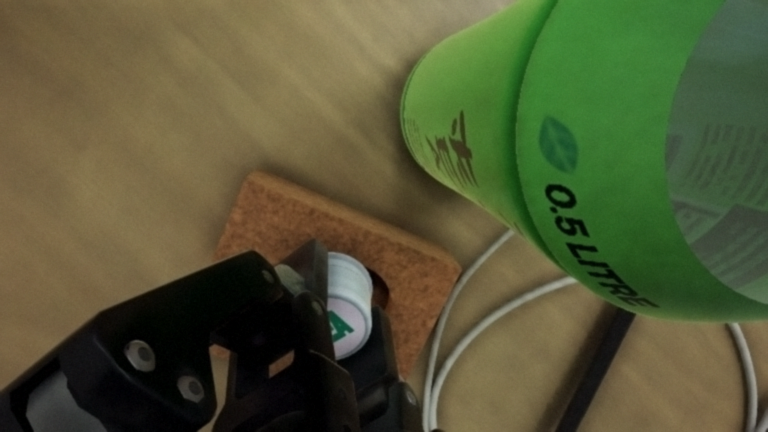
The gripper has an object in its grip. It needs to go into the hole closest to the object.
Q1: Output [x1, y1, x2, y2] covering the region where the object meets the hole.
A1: [150, 100, 420, 370]
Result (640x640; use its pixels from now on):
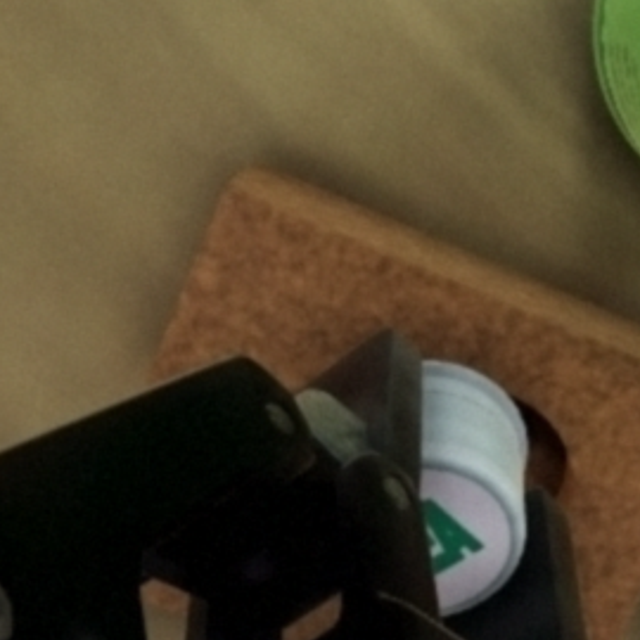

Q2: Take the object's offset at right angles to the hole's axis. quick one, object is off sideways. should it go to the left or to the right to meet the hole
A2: to the right

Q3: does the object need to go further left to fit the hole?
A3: no

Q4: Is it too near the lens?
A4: Yes

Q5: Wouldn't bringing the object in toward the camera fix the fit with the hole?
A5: No

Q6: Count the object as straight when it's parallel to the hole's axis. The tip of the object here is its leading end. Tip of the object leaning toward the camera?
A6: Yes

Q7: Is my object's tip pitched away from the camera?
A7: No.
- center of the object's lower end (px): (425, 448)
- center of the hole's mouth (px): (466, 490)
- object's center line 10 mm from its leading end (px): (424, 485)
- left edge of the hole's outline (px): (357, 492)
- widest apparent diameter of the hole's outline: 217 px
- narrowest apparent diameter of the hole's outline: 201 px
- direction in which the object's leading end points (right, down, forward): [-0.08, -0.43, 0.90]
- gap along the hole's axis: 15.7 mm
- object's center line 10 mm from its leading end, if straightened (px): (424, 472)
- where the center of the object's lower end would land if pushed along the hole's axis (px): (427, 415)
